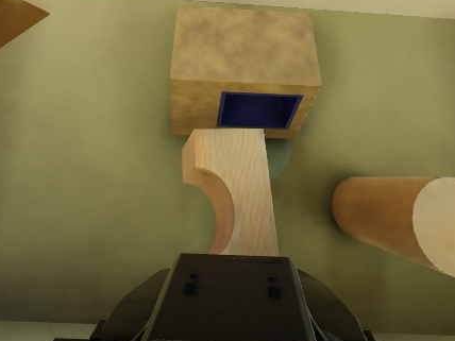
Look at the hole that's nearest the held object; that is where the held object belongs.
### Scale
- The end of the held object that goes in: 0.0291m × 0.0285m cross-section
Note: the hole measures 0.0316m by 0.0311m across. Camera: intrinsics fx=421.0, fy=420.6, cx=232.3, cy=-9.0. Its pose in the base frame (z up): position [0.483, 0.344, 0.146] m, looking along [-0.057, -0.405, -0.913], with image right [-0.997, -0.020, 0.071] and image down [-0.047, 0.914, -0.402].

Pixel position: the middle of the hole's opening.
(257, 111)

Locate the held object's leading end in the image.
(221, 138)

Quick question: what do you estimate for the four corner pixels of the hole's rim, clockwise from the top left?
(225, 93), (298, 97), (284, 127), (220, 125)

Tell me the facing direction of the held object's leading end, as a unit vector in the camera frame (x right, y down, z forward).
[-0.09, -0.82, 0.56]

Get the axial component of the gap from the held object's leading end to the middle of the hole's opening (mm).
14.5 mm

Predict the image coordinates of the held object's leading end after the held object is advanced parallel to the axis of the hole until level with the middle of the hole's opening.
(221, 107)

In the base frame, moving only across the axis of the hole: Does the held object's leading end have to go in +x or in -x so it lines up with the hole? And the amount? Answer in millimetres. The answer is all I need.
-x, 16.6 mm

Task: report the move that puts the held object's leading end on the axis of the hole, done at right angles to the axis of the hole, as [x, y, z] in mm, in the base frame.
[-16.6, 1.0, -3.2]

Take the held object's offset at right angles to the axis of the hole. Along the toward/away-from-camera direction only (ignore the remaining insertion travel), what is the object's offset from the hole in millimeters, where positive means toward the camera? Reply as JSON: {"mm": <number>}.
{"mm": 4.9}

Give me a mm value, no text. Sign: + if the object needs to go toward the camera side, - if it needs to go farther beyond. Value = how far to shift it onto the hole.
-4.9

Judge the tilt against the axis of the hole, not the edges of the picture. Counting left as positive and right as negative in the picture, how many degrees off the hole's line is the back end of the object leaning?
-5°

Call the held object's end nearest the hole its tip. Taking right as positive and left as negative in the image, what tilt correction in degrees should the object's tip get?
5°

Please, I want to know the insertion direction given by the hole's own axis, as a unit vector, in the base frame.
[0.00, -0.95, -0.31]

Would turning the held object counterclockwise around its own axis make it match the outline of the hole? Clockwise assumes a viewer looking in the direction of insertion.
Yes

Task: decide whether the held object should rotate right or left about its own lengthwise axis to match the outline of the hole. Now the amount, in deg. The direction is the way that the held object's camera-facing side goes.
Left, 9°

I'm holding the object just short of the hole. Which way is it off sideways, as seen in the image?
Left.

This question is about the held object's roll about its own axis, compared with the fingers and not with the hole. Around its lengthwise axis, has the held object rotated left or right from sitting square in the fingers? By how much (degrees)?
Right, 16°

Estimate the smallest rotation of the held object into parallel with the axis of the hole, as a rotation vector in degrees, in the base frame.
[7, 2, -5]

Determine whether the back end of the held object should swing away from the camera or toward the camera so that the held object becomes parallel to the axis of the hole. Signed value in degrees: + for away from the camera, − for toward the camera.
-8

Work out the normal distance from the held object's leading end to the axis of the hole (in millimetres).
17.0 mm
